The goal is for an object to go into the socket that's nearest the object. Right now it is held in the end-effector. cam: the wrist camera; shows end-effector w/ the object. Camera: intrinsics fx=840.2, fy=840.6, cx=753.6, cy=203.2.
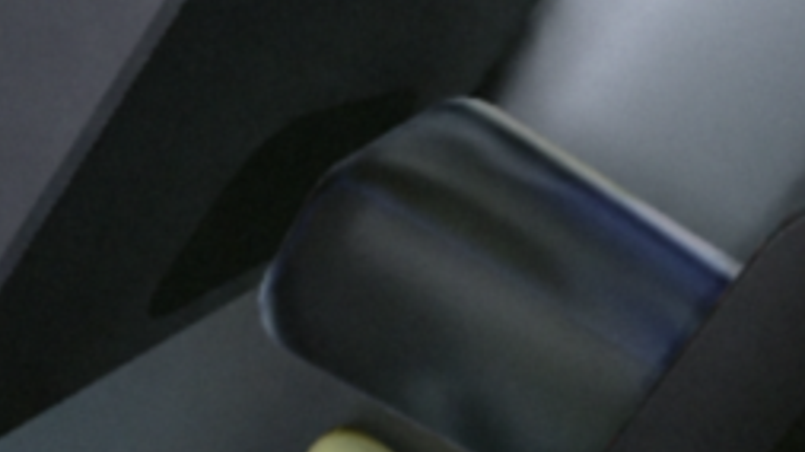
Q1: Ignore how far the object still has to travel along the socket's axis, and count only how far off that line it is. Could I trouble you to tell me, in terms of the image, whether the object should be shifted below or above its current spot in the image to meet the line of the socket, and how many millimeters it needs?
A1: Below, 4 mm
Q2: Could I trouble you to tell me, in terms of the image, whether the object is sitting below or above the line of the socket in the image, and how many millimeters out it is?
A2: Above, 4 mm
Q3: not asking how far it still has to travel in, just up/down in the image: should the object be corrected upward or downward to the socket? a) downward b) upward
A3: a
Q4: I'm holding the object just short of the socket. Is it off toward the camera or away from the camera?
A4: It's off away from the camera.
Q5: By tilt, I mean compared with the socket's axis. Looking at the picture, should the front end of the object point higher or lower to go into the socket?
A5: higher
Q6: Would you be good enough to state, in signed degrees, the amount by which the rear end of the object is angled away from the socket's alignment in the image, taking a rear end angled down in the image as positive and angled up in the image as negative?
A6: -4.5°
